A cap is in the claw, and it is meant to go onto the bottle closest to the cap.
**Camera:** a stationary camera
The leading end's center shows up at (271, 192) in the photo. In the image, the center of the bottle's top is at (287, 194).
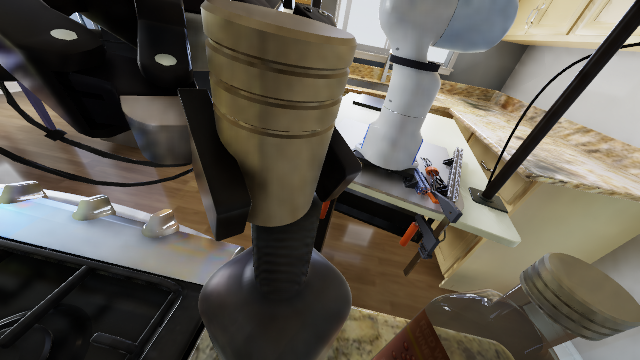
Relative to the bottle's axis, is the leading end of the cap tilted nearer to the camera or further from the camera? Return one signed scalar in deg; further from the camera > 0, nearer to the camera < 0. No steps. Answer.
5
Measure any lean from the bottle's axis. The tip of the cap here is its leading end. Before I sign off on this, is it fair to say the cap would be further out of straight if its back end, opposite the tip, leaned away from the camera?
No
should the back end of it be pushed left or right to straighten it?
left
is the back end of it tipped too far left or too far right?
right
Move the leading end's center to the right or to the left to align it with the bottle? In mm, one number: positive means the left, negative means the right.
-5.9
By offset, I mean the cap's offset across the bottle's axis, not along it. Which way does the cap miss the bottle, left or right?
left
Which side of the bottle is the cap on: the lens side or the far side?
the lens side
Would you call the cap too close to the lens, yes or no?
Yes
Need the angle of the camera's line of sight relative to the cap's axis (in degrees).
44
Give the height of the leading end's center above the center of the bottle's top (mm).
4.1
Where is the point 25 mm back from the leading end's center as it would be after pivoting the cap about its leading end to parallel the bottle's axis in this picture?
(272, 127)
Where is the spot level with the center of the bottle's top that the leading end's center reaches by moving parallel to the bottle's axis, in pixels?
(271, 200)
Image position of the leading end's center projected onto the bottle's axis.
(288, 186)
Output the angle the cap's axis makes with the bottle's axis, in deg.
6
